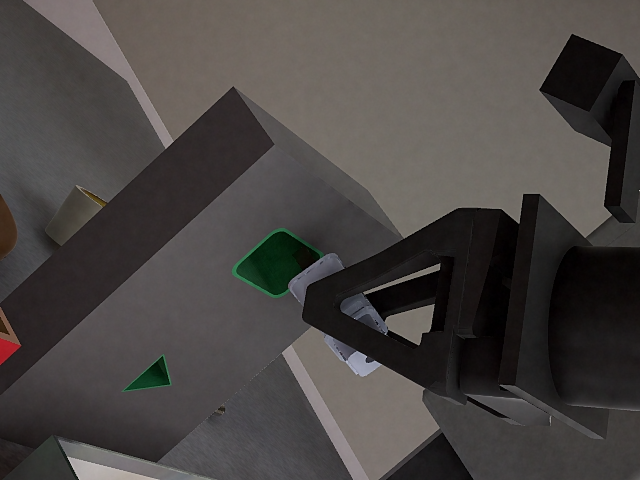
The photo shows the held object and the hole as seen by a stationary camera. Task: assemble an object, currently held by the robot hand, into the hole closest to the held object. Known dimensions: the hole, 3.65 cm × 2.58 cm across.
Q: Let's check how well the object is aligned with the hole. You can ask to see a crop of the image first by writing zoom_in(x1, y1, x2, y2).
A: zoom_in(180, 150, 400, 370)
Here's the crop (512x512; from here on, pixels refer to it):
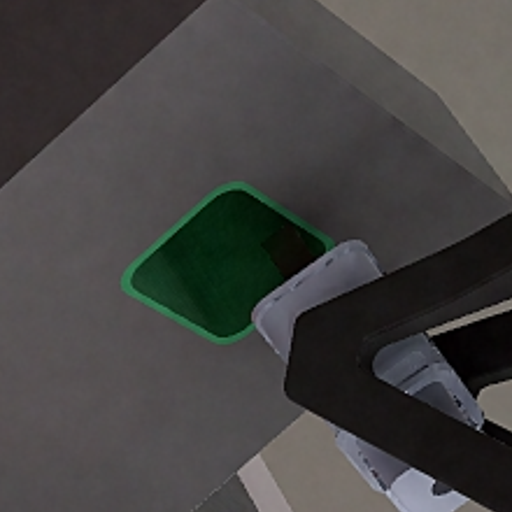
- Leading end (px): (288,249)
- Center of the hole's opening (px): (230,265)
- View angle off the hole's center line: 56°
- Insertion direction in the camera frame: [-0.48, -0.68, 0.55]
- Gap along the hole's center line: 4.2 mm
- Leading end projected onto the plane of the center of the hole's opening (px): (276,232)
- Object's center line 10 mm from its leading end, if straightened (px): (315,289)
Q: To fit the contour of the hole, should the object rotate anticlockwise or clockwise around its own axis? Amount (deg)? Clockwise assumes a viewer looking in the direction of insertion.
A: Anticlockwise, 11°
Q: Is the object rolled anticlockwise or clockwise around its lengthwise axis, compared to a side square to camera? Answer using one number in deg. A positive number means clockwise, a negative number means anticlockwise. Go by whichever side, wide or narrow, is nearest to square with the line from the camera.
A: -2
